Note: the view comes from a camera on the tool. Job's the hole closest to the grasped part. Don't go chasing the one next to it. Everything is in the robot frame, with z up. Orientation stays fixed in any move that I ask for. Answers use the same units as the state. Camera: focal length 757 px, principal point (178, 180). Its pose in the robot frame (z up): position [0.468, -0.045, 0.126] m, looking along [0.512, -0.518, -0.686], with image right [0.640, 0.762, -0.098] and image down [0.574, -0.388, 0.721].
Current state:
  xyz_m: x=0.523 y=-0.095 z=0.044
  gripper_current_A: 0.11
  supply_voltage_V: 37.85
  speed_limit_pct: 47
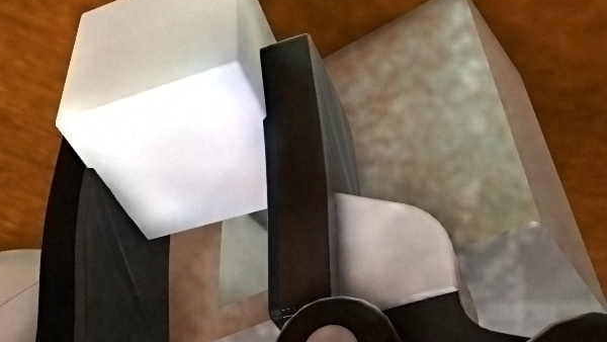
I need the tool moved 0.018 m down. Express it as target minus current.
x=0.000 y=0.000 z=-0.018
